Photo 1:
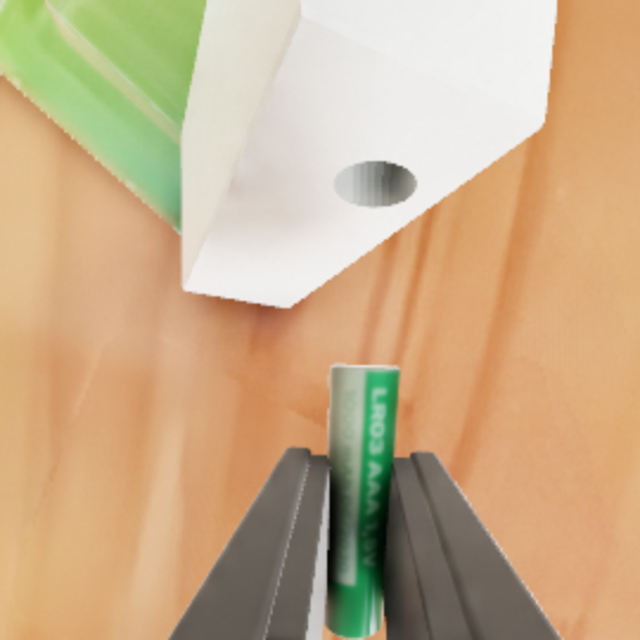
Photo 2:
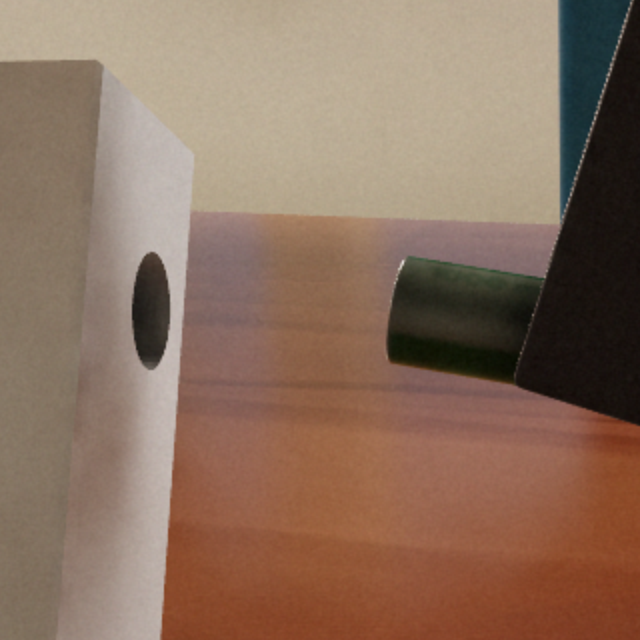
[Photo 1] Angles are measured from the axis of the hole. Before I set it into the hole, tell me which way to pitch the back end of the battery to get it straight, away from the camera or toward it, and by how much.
Toward the camera by 9°
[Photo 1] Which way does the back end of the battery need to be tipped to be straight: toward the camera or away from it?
The back end needs to be tipped toward the camera.
